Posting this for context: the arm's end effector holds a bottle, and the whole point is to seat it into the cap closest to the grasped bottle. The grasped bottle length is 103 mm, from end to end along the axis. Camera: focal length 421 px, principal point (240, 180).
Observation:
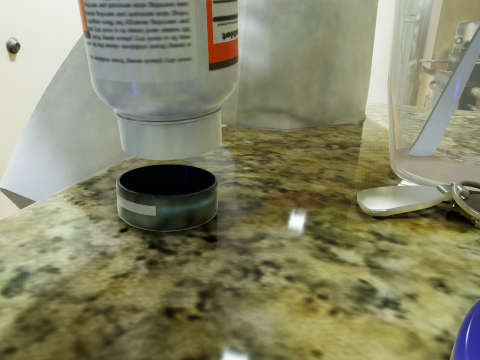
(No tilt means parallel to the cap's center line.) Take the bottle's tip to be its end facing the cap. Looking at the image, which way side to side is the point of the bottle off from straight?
Right
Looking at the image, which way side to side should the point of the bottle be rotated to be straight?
Left
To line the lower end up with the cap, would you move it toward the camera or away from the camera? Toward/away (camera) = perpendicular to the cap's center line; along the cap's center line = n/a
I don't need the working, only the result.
away
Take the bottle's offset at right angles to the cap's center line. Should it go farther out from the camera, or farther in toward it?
Farther out from the camera, 5 mm.
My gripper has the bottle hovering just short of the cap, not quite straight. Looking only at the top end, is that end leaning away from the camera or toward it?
Toward the camera.
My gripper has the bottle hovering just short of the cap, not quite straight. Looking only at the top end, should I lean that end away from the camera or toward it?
Away from the camera.
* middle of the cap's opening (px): (168, 178)
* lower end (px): (172, 141)
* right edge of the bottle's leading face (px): (221, 138)
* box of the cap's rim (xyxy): [119, 164, 215, 195]
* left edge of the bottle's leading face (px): (121, 144)
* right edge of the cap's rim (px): (215, 178)
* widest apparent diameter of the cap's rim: 96 px
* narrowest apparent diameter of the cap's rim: 31 px
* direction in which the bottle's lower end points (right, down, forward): [0.02, 0.91, 0.42]
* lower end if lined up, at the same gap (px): (167, 138)
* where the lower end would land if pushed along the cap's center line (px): (172, 182)
